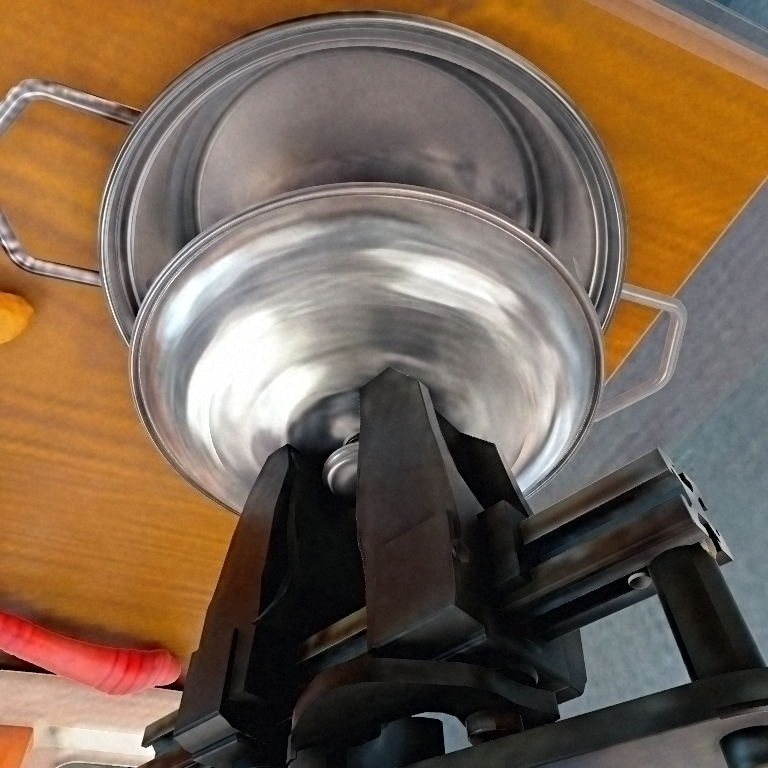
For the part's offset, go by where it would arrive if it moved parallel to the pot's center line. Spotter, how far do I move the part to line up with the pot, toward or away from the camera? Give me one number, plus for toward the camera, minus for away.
+19.6 mm
